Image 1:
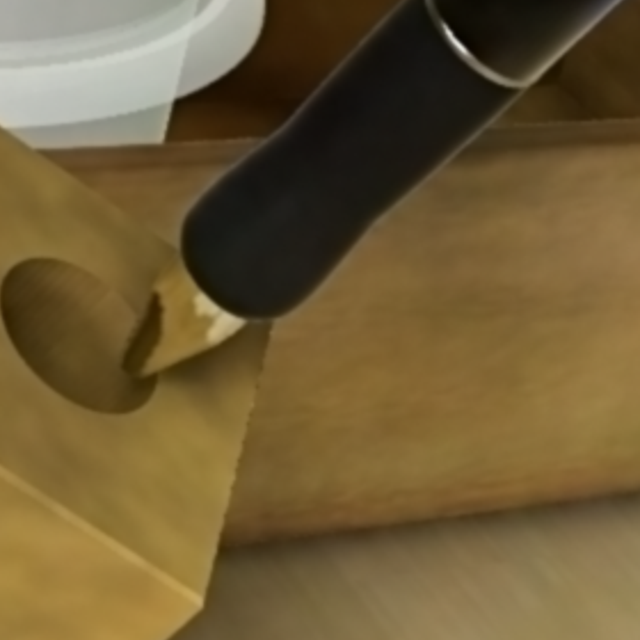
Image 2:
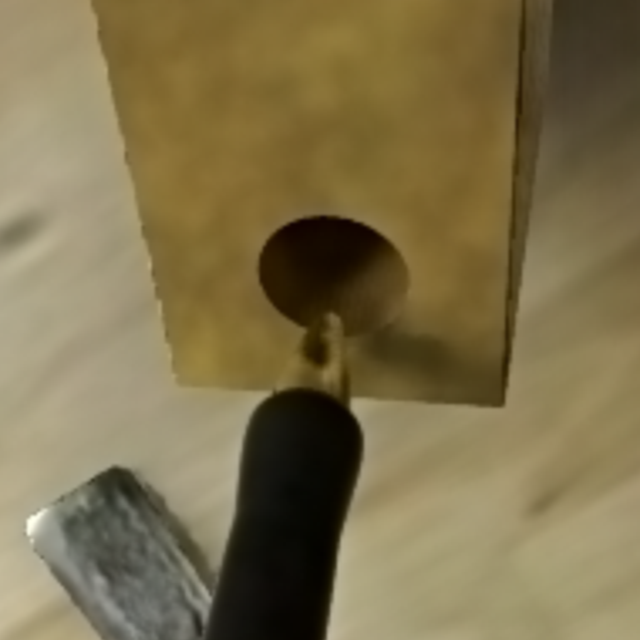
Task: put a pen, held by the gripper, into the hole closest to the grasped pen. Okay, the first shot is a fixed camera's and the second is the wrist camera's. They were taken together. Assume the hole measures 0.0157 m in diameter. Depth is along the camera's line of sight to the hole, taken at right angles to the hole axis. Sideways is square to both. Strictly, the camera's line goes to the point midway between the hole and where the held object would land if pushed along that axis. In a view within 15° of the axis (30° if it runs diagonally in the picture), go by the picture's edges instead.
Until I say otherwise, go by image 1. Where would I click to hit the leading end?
[131, 365]

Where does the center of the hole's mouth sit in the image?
[79, 335]

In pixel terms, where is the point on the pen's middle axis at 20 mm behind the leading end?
[275, 226]

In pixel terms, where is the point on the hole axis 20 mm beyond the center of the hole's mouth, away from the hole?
[221, 194]

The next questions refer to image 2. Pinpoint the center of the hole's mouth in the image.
[333, 279]

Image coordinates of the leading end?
[328, 320]

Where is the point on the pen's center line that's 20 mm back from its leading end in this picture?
[298, 469]

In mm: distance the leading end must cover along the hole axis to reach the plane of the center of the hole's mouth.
1 mm

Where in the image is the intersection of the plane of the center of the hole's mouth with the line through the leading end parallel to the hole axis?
[330, 314]

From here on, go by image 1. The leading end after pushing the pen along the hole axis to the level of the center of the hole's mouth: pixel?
[124, 372]

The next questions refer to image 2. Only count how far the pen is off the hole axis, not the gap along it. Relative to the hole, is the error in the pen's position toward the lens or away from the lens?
Away from the lens

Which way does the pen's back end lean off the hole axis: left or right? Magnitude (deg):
0 degrees

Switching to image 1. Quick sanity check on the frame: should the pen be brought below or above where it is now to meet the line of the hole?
Above
